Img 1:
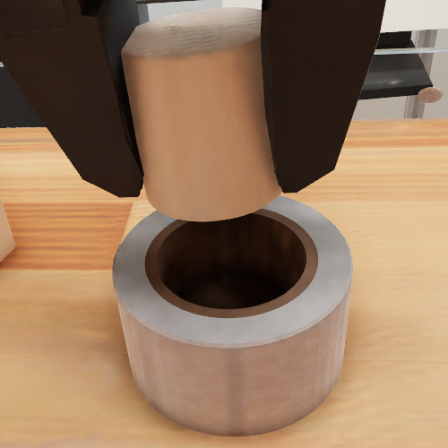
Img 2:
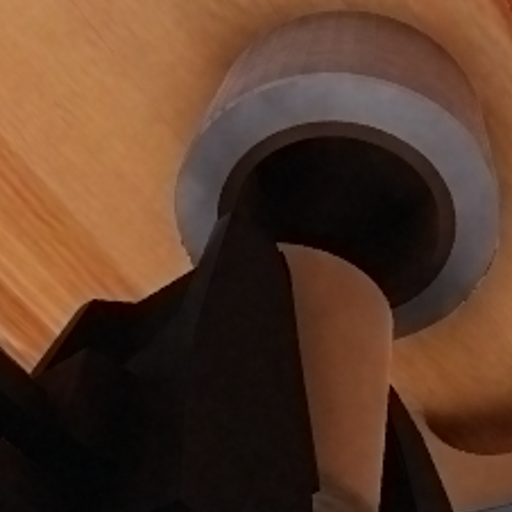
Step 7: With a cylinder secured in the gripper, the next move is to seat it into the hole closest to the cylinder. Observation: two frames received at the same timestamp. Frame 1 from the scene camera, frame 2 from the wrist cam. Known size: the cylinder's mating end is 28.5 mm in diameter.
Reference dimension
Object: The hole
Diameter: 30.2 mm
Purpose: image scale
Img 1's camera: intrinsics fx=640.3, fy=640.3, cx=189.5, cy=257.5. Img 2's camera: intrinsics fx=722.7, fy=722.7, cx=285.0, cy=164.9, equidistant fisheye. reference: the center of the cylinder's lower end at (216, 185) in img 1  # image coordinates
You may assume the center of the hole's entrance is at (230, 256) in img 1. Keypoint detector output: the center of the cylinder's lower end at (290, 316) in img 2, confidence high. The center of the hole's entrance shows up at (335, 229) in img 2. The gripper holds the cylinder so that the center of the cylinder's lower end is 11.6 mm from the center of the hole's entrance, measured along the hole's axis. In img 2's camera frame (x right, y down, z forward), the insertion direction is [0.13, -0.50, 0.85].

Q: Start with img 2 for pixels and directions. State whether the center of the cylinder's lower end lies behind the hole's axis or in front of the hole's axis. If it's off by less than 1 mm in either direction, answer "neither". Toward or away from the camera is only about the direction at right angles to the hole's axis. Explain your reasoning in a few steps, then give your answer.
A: Img 2: leading end at (290, 316), hole at (335, 229)
Img 1: leading end at (216, 185), hole at (230, 256)
Let g be the gap along the axis, d the offset away from img 2's camera, and s the offset to the right in img 2
s ≈ -4.3 mm
In img 2 it looks 12.7 mm out along the axis: 0.58 g + 0.81 d + 0.03 s = 12.7
In img 1 it looks -2.1 mm across the axis (right is positive): -0.69 d - 0.73 s = -2.1
Solving: g = 11.5 mm, d = 7.6 mm
Final answer: Behind
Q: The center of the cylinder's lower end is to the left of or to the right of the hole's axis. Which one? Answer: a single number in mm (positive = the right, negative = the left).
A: -4.3
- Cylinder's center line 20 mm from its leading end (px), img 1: (203, 88)
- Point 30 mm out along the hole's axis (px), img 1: (223, 121)
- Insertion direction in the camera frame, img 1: [0.08, 0.76, 0.64]
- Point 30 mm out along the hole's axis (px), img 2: (313, 383)
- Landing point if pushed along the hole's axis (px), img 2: (300, 264)
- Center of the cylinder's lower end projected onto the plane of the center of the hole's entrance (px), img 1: (219, 231)
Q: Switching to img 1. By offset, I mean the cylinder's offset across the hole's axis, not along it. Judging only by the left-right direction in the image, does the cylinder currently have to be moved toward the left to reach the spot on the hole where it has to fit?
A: No
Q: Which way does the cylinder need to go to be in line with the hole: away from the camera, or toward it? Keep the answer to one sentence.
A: It needs to go toward the camera.
